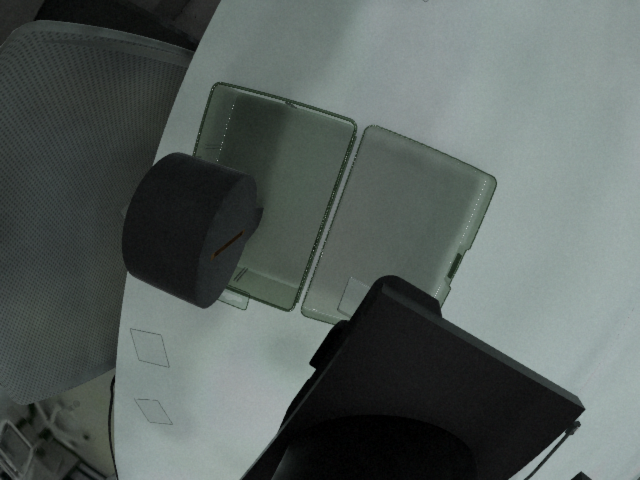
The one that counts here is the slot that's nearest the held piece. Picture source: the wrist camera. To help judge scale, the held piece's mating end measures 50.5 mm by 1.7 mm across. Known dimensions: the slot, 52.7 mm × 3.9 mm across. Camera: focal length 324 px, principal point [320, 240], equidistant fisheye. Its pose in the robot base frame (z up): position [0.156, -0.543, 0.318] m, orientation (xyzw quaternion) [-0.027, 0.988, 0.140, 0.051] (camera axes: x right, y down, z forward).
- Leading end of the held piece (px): [344, 290]
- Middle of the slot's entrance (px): [229, 242]
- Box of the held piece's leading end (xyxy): [336, 275, 350, 310]
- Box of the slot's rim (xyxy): [213, 230, 243, 258]
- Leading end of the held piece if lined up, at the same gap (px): [341, 283]
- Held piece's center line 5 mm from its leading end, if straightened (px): [352, 293]
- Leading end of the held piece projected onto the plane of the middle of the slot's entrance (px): [214, 243]
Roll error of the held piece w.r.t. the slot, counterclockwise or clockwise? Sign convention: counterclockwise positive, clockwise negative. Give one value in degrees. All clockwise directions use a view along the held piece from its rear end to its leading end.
-1
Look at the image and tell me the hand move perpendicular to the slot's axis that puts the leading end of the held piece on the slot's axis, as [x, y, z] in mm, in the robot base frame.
[2.7, 9.1, -30.9]
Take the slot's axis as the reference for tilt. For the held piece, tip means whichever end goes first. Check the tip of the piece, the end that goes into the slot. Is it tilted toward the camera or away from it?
Away from it
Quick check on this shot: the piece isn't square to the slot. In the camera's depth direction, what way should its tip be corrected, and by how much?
Toward the camera, 3°
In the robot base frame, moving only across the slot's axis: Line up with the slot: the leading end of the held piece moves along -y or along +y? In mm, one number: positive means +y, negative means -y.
9.1
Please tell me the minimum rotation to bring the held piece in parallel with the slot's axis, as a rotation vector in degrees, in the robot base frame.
[-2, -6, 9]
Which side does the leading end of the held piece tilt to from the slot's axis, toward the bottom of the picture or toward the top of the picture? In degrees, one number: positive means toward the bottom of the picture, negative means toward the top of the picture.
-10
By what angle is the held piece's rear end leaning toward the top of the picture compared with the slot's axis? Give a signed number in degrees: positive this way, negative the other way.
-10
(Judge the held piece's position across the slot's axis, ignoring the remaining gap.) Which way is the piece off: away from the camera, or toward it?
toward
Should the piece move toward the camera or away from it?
away
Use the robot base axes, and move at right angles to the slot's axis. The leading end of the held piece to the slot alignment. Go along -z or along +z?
-z
